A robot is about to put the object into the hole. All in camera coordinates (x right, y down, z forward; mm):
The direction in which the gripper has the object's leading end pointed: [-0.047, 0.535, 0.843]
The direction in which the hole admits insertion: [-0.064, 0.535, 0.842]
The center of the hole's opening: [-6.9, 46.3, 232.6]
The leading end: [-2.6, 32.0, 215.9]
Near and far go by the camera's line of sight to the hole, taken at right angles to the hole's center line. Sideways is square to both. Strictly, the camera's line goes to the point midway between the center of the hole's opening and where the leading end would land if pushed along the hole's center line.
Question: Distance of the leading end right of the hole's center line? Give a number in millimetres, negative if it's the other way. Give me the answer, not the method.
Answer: 3

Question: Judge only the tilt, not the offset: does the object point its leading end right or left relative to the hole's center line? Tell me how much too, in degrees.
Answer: Right, 1°

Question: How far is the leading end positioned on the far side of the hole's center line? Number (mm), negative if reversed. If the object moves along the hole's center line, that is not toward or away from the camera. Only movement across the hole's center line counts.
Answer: 3
